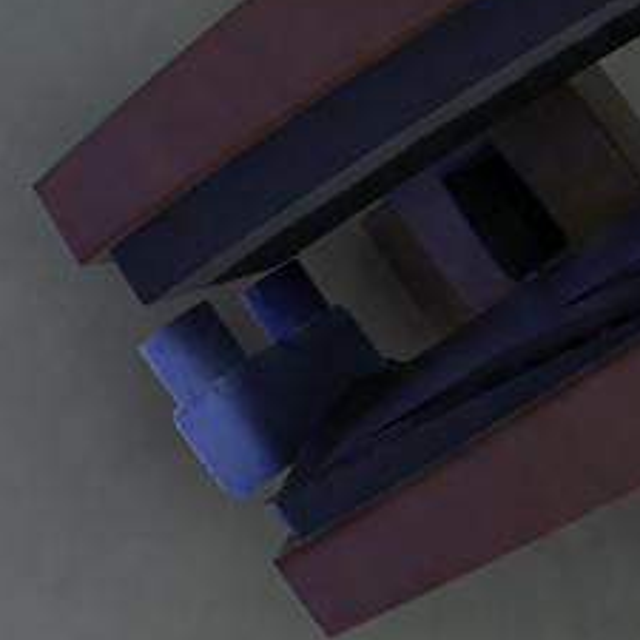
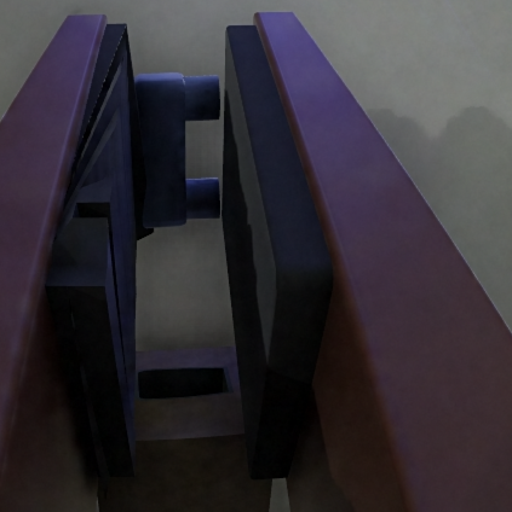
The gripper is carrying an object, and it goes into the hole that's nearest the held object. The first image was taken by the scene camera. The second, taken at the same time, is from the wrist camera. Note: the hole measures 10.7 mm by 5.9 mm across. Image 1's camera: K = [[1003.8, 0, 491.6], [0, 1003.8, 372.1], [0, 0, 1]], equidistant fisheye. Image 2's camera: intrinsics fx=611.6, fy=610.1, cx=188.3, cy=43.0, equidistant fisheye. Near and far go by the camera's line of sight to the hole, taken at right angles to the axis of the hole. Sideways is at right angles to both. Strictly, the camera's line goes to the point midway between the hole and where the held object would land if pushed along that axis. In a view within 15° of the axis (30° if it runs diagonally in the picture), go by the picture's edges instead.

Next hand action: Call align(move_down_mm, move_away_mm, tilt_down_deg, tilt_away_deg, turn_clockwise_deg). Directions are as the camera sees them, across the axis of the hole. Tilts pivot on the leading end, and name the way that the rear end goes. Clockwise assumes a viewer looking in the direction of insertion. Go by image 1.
align(-0.3, -8.2, -1, 7, -2)
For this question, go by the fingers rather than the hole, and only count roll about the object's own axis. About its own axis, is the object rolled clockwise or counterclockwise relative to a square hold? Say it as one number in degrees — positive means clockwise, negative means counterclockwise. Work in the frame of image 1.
-2.8
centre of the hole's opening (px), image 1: [503, 213]
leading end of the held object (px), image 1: [328, 326]
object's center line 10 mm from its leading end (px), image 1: [267, 368]
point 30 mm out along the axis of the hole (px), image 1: [337, 314]
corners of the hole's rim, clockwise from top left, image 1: [436, 181], [491, 138], [572, 246], [515, 287]
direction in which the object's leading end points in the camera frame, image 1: [0.20, -0.28, 0.94]
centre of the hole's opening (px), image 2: [181, 382]
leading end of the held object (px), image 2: [178, 221]
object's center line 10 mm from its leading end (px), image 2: [176, 145]
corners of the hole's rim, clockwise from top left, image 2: [136, 370], [222, 366], [230, 393], [137, 399]
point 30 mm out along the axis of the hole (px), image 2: [180, 143]
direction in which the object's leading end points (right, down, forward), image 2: [0.02, 0.98, 0.20]
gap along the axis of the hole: 18 mm
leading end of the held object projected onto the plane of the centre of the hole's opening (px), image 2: [179, 346]
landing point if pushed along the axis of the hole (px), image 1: [425, 265]
